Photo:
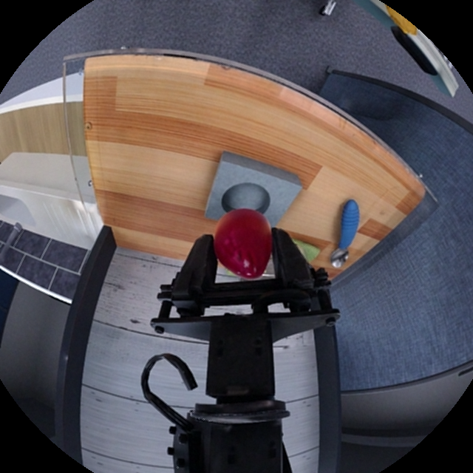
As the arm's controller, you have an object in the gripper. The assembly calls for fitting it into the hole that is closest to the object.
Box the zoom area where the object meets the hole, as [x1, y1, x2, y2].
[160, 120, 350, 310]
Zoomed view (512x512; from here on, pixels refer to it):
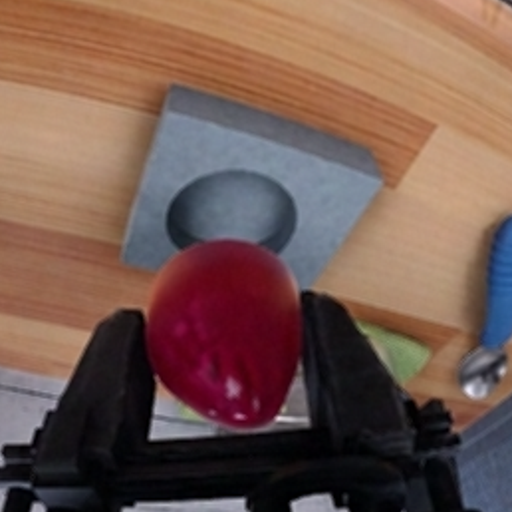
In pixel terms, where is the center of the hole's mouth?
(231, 223)
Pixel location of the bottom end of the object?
(224, 304)
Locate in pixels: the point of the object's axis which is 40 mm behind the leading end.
(224, 405)
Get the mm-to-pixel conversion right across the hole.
3.1
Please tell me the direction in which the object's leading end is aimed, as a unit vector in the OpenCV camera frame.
[0.03, -0.57, 0.82]
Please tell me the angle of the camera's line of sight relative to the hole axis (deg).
41°
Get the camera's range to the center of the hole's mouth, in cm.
16.8 cm
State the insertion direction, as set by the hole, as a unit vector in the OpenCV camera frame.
[0.00, -0.77, 0.63]
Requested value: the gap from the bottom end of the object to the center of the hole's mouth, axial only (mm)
34.2 mm
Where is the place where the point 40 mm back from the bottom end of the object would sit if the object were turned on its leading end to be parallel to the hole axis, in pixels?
(226, 433)
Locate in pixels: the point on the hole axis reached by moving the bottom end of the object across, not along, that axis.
(235, 303)
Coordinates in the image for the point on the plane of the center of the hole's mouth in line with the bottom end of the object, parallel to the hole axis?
(222, 225)
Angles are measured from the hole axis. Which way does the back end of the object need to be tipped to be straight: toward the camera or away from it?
The back end needs to be tipped away from the camera.
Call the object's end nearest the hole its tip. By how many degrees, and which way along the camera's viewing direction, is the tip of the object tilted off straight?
16° away from the camera
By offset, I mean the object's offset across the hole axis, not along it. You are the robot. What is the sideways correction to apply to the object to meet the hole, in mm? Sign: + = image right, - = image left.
+3.2 mm
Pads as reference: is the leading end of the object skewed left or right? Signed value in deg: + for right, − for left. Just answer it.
0
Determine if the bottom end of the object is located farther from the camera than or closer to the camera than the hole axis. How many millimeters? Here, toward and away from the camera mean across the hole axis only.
farther, 0.5 mm
